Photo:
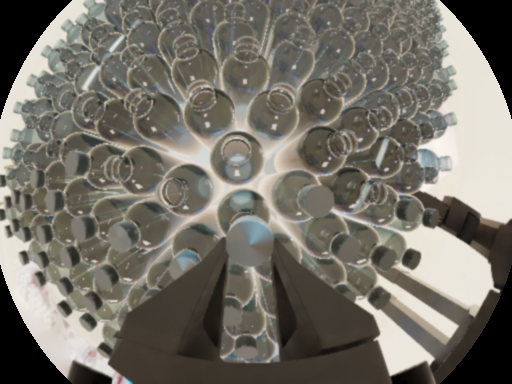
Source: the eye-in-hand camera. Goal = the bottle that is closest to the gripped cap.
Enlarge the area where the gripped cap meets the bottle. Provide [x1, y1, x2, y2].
[190, 170, 290, 270]
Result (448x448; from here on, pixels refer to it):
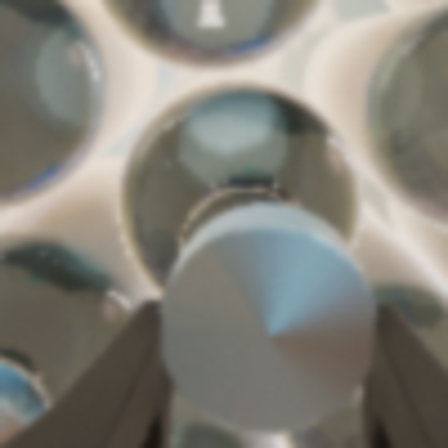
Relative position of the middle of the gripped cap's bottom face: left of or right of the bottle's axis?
Right
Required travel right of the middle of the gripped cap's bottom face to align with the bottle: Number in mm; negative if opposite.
-2
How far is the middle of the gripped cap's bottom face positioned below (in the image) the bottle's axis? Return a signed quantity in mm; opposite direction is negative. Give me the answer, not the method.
-3
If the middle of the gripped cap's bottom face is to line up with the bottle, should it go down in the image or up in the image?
Down
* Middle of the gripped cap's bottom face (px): (267, 298)
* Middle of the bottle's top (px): (246, 264)
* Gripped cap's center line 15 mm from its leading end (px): (267, 331)
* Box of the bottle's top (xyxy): [180, 199, 313, 326]
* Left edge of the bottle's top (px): (179, 264)
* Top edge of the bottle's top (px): (246, 198)
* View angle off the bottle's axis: 15 deg
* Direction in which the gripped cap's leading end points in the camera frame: [-0.03, -0.04, 1.00]
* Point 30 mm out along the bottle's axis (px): (253, 315)
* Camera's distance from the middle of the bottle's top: 15.1 cm
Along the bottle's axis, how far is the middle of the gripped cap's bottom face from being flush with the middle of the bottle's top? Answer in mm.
Hard to tell when looking along the axis: probably 28 to 44 mm. A side view would help.
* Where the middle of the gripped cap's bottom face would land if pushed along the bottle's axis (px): (258, 246)
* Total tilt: 3 deg
